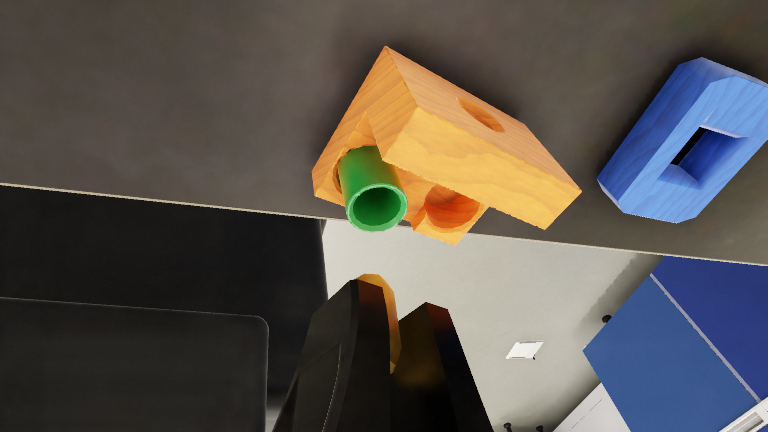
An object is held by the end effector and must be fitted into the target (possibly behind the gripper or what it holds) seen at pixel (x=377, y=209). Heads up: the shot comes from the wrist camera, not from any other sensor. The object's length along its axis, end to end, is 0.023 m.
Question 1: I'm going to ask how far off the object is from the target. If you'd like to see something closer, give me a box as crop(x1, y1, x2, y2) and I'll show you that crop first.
crop(240, 140, 440, 340)
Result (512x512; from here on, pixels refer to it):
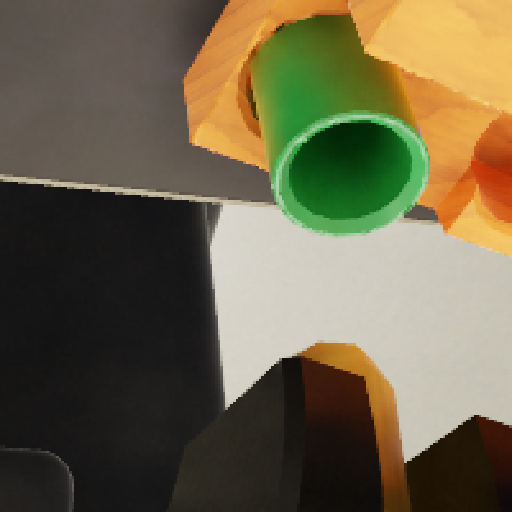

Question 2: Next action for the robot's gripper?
Swing the object's rear end 5.7 deg right, pivoting on its leading end. Shift the object 7 mm right and 1 mm to the near side. Then push it straight in.
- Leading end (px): (329, 368)
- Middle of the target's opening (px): (352, 178)
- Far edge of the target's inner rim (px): (364, 227)
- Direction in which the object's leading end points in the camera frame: [-0.09, -0.66, 0.74]
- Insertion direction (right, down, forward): [-0.19, -0.63, 0.75]
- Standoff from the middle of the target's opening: 25 mm
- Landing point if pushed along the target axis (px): (292, 201)
